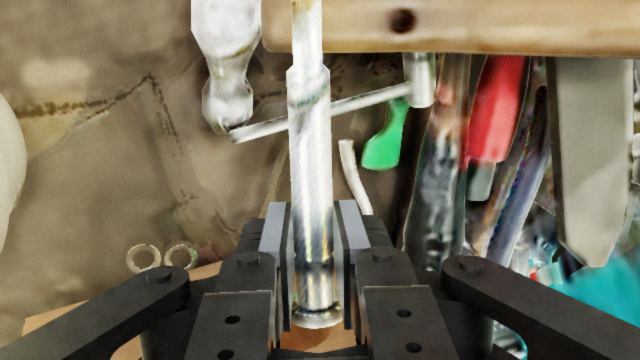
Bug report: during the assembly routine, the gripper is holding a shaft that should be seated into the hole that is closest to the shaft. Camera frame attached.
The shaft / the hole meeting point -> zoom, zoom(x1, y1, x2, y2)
zoom(150, 20, 490, 360)
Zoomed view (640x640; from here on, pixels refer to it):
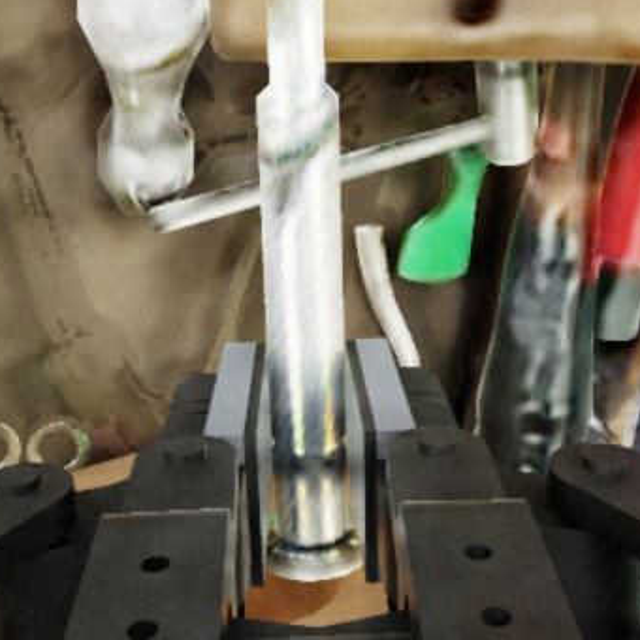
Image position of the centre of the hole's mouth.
[274, 580]
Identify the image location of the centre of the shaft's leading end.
[312, 553]
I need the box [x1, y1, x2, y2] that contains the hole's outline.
[205, 541, 344, 625]
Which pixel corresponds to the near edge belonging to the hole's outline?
[279, 624]
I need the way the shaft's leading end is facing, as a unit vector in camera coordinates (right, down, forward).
[0.03, 0.96, 0.28]
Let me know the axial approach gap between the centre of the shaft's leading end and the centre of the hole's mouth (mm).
4.0
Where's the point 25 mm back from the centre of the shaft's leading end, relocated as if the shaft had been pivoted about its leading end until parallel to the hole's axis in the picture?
[292, 418]
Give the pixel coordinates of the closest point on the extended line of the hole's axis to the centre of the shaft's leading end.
[271, 560]
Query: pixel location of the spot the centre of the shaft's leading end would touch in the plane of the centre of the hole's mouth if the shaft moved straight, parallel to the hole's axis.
[315, 573]
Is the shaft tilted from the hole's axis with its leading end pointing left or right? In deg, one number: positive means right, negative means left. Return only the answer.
-6
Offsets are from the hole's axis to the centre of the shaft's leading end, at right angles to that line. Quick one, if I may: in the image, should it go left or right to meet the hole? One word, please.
left
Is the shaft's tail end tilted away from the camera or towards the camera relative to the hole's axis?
away
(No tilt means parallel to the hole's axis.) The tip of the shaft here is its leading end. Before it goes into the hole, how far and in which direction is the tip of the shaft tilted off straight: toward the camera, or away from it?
2° toward the camera
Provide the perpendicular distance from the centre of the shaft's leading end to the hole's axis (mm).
7.0
